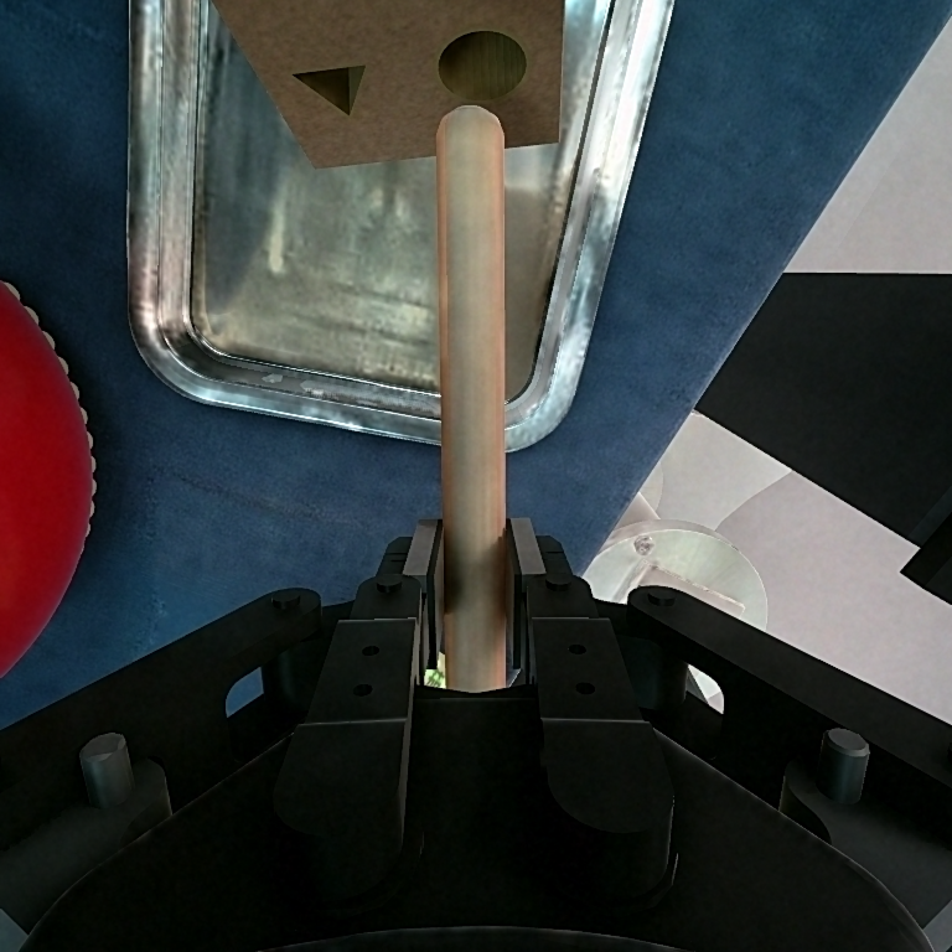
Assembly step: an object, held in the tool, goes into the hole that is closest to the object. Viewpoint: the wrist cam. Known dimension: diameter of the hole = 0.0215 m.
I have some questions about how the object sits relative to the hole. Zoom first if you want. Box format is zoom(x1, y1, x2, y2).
zoom(270, 0, 730, 460)
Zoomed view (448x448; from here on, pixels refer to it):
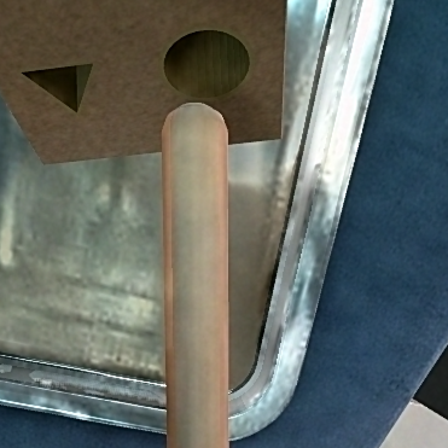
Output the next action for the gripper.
Swing the object's rear end 2 degrees right and 14 degrees closer to the camera, pivoting on its leading end. Move the object 3.4 mm right and 7.4 mm farther from the camera. Then push it straight in.
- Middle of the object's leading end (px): (194, 110)
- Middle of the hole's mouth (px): (206, 66)
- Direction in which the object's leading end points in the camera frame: [-0.01, -0.99, -0.13]
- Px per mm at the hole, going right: 4.0
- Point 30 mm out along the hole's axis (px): (211, 178)
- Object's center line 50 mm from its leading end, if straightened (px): (202, 315)
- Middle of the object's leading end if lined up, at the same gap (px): (209, 130)
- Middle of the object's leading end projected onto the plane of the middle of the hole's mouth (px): (191, 43)
